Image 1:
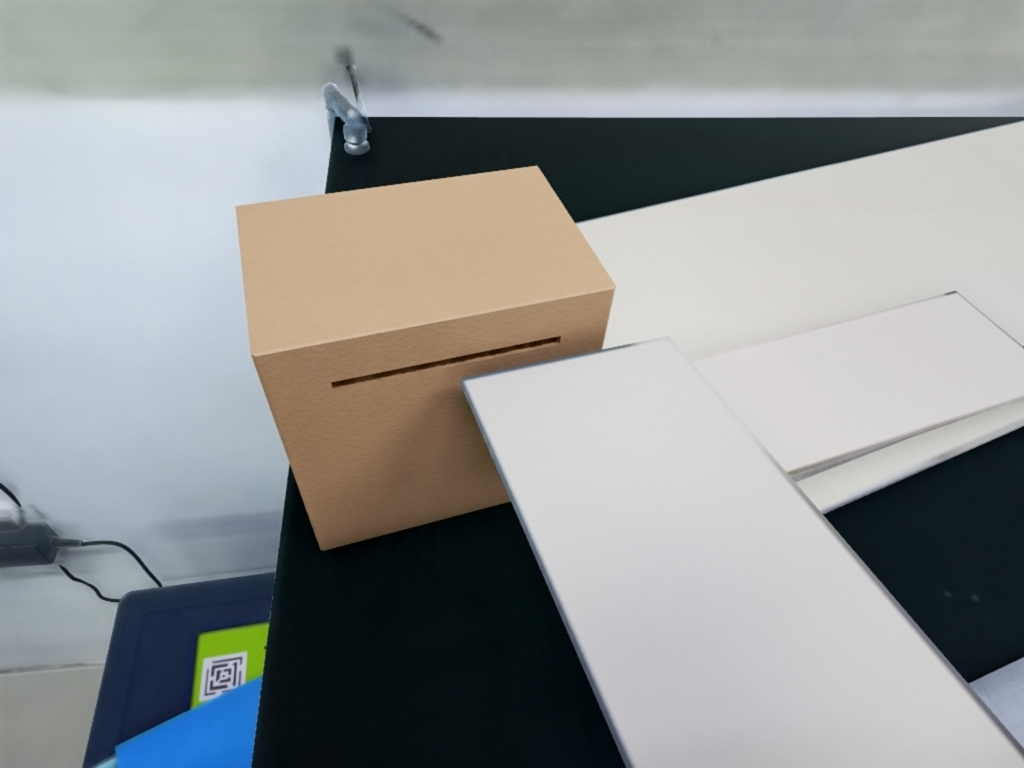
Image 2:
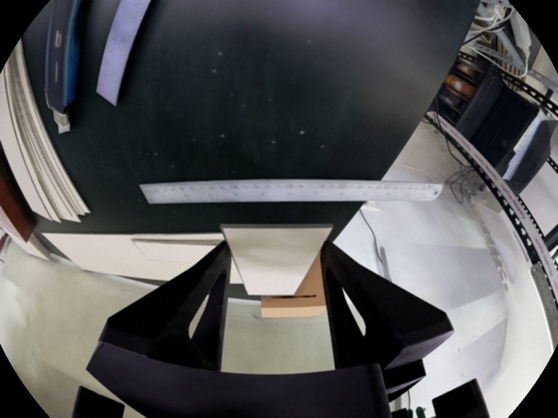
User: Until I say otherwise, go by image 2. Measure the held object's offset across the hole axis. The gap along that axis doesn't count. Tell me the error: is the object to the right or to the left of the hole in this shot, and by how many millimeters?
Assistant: To the left, 26.4 millimeters
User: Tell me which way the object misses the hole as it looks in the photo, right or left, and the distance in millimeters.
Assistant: Left, 26.4 millimeters
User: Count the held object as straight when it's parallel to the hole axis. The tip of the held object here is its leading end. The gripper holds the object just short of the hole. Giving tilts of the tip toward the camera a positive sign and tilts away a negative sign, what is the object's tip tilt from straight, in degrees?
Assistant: -8°
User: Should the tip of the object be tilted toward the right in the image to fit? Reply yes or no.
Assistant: yes
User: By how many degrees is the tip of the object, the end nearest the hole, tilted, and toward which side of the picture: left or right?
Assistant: 2° to the left
